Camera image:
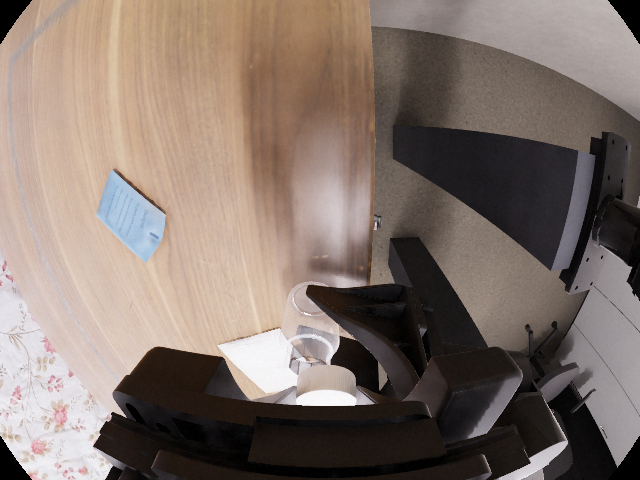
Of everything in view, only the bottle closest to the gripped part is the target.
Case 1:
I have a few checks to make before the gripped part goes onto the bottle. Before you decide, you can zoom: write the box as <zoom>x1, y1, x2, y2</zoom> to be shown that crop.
<zoom>240, 310, 380, 450</zoom>
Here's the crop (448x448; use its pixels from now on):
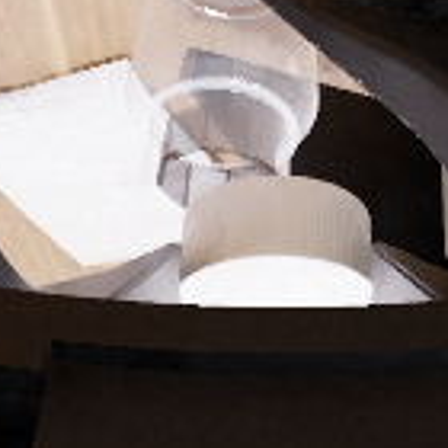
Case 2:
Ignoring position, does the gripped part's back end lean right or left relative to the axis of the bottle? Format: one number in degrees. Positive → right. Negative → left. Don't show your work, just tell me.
1
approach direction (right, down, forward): [0.04, -0.43, 0.90]
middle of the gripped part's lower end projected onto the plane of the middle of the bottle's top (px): (277, 171)
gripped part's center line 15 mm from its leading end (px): (275, 290)
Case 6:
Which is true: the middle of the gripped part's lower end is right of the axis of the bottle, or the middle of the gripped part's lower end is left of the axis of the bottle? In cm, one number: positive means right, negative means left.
1.3
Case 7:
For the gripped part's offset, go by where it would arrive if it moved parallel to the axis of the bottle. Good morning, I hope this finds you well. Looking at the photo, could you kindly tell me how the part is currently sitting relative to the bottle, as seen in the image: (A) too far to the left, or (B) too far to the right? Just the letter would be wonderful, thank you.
B
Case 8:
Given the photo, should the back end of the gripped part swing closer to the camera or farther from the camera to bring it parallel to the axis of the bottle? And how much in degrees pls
closer, 2 degrees
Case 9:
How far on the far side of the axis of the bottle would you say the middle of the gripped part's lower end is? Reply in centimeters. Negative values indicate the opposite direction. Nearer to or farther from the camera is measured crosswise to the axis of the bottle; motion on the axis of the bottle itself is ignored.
-0.6
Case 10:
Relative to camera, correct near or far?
Far
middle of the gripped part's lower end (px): (276, 226)
